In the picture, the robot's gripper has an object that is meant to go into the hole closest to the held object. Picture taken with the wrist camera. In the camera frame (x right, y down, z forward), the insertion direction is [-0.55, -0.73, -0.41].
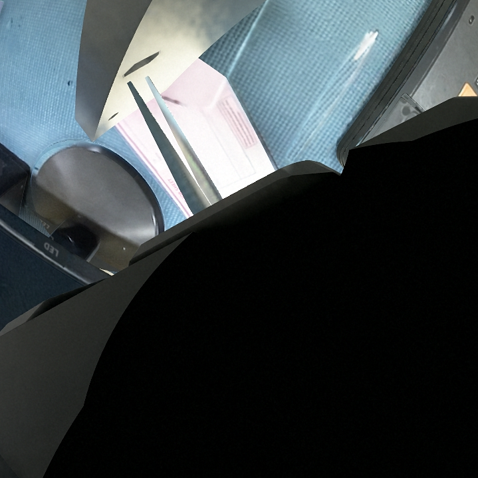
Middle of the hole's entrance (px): (141, 63)
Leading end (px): (137, 79)
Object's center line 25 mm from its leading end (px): (168, 133)
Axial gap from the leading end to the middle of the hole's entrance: 4.2 mm
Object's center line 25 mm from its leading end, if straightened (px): (176, 130)
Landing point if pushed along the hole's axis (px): (131, 71)
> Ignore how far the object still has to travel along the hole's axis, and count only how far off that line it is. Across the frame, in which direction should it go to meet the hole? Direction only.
right
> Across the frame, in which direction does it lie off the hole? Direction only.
left
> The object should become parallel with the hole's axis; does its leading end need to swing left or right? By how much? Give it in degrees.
5.6 deg left
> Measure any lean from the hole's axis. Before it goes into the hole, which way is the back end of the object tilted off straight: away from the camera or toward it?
The back end is tilted 14.9° toward the camera.
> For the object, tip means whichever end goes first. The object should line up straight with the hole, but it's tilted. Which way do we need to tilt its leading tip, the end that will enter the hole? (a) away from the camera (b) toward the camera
b
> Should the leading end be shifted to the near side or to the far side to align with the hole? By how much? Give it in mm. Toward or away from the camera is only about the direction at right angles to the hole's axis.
0.1 mm to the far side
